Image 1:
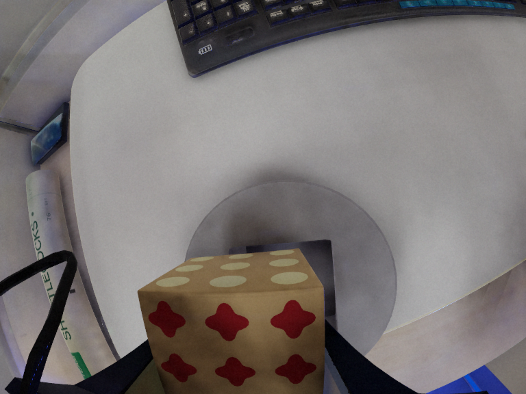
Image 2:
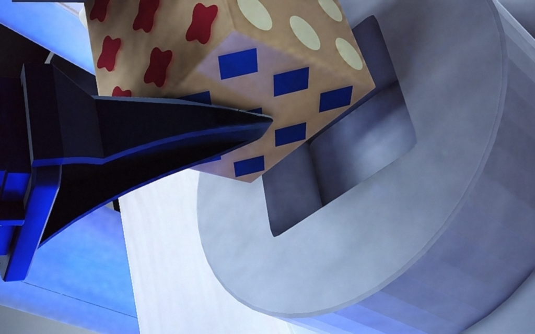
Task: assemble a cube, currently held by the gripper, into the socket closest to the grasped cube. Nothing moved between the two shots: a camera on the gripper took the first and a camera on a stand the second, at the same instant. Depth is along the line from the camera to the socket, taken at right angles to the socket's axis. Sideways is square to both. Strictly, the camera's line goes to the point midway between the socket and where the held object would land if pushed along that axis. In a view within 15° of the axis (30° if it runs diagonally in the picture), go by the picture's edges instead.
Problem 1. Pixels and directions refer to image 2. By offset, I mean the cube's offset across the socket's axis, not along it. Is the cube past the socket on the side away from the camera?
Yes
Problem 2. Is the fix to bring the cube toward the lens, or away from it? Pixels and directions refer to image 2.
Toward the lens, 13 mm.
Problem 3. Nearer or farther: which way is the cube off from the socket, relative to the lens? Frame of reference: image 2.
Farther
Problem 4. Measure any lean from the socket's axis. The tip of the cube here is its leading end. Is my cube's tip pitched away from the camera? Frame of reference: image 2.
Yes.
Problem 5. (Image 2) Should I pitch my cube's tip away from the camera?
No.
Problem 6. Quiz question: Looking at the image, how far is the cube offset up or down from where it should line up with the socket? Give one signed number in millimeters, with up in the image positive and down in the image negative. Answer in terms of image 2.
+8 mm
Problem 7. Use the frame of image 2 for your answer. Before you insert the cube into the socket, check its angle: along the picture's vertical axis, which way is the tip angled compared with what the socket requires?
Up
